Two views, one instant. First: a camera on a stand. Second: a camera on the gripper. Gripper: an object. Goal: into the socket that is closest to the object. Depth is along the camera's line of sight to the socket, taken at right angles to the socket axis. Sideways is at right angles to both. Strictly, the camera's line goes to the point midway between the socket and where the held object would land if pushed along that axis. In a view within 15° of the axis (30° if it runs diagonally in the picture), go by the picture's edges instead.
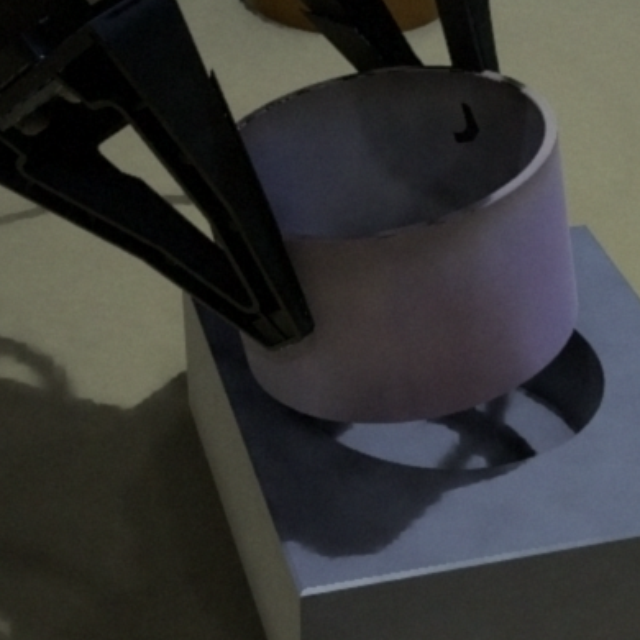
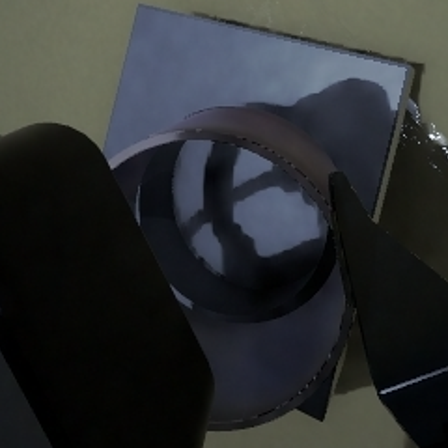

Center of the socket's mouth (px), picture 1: (444, 369)
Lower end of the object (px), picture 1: (412, 322)
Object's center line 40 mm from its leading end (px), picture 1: (383, 177)
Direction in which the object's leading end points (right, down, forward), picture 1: [0.13, 0.76, 0.64]
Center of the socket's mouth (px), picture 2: (227, 208)
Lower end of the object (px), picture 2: (236, 219)
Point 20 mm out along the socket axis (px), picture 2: (205, 220)
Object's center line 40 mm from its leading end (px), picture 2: (207, 268)
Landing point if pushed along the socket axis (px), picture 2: (253, 208)
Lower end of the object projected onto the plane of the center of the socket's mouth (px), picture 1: (409, 383)
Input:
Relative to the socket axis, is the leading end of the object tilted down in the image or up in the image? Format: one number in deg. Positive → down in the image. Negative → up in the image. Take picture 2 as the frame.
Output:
-10
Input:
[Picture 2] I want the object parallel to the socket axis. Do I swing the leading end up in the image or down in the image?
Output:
Down
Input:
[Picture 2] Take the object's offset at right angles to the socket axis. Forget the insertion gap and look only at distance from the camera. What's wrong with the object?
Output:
Too close to the camera.
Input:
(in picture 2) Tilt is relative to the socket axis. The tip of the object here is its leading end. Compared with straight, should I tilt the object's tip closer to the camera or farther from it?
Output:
Closer to the camera.
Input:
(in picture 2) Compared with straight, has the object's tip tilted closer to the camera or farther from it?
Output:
Farther from the camera.
